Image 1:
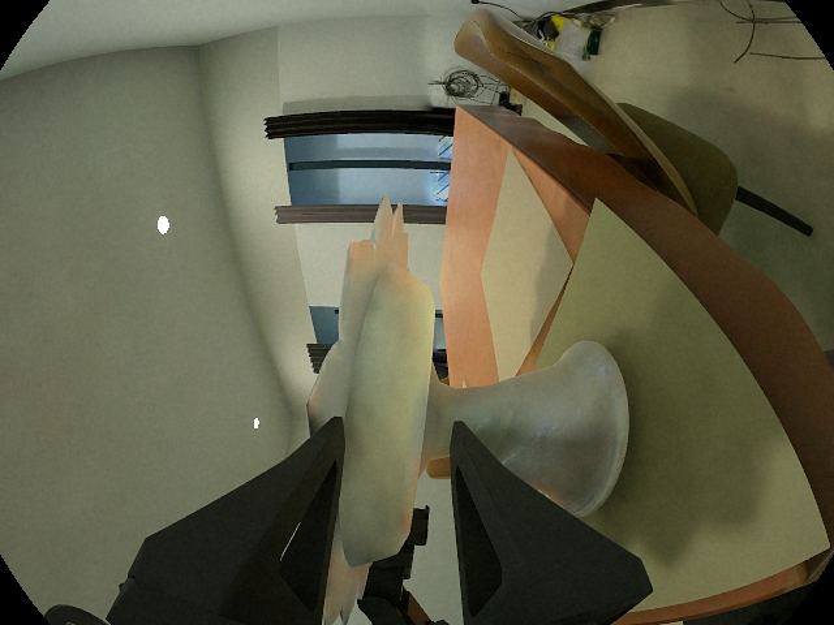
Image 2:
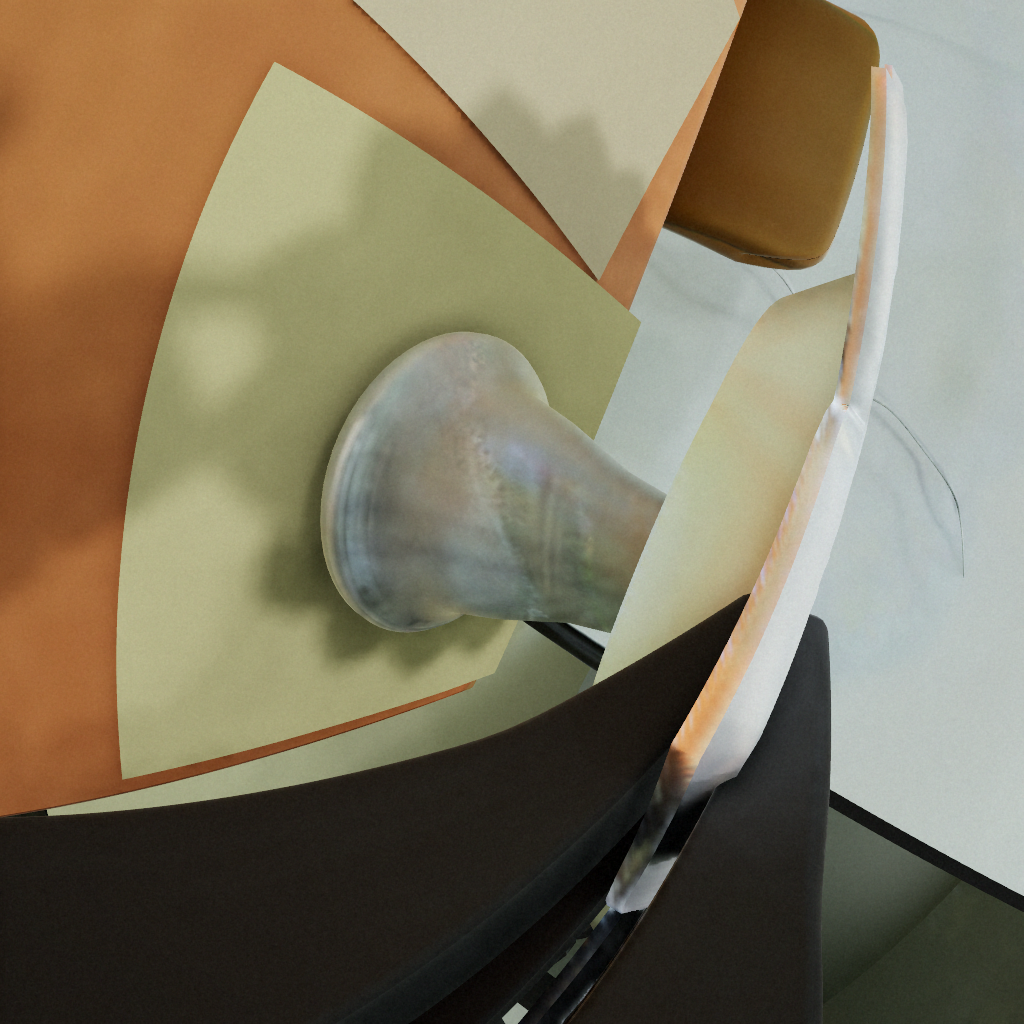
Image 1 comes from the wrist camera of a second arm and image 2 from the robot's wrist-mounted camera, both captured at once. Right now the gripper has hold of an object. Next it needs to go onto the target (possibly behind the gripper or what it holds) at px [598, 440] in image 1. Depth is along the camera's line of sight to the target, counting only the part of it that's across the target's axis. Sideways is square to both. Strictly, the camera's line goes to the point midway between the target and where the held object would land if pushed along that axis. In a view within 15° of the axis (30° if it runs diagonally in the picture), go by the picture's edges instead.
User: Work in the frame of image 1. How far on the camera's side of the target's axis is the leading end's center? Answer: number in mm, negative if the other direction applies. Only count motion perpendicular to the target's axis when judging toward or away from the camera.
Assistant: -7
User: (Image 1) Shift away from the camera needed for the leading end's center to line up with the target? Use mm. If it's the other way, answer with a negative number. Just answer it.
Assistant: -7
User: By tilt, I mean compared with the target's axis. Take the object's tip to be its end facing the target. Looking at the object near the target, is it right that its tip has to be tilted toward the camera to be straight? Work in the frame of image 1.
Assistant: No
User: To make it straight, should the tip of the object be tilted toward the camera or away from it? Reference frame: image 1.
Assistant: The tip should be tilted 3° away from the camera.
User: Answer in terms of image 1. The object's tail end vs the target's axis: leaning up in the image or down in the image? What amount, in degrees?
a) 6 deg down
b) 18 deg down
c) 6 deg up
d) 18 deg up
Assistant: c
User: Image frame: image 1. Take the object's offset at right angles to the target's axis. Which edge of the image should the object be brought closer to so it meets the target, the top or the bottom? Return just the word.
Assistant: bottom
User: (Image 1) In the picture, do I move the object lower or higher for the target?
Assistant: Move it lower in the picture.
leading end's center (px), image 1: (580, 429)
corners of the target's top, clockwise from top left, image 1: (594, 196), (831, 548), (557, 617), (518, 399)
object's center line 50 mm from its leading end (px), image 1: (522, 427)
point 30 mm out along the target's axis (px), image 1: (566, 445)
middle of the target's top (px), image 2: (424, 502)
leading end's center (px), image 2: (449, 486)
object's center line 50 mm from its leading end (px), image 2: (537, 522)
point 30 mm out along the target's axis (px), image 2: (467, 529)
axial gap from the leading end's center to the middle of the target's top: 12 mm
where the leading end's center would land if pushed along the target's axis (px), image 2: (432, 476)
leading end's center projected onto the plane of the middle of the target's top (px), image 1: (592, 427)
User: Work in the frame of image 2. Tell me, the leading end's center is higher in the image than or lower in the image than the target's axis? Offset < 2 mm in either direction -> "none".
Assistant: higher
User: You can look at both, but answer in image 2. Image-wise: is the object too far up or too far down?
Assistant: Too far up
